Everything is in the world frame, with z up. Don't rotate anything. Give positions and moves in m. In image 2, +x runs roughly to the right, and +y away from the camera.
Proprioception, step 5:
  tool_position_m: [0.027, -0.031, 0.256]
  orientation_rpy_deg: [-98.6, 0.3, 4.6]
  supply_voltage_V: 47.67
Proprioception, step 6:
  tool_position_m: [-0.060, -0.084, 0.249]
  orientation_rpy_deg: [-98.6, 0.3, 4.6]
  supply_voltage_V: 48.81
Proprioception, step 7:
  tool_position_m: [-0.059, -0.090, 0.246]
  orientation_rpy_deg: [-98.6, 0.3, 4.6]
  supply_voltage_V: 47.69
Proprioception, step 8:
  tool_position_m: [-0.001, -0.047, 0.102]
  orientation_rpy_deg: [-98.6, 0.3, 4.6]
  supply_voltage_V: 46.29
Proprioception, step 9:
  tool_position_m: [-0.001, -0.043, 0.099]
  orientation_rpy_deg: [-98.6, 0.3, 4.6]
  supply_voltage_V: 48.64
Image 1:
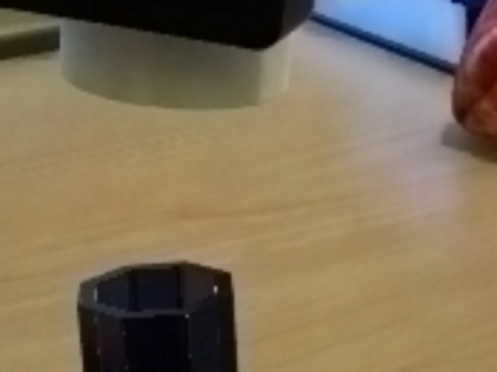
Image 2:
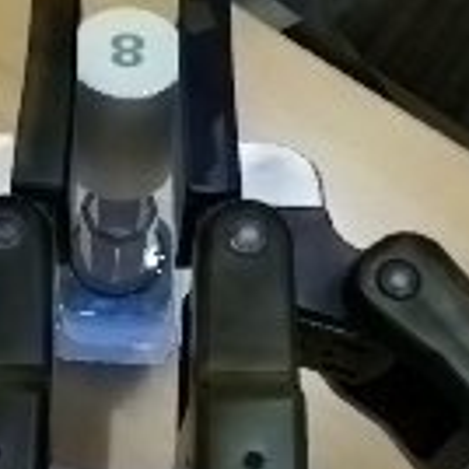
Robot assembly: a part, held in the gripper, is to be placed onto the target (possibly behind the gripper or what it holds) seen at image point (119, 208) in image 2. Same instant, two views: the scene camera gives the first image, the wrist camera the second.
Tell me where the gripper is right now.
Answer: [-0.001, -0.043, 0.099]
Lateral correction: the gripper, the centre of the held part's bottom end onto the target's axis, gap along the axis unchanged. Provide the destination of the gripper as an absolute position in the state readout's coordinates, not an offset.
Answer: [-0.001, -0.046, 0.099]
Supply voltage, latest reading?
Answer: 48.64 V
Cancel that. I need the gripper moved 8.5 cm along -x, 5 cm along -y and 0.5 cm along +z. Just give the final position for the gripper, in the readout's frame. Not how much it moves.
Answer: [-0.086, -0.093, 0.104]
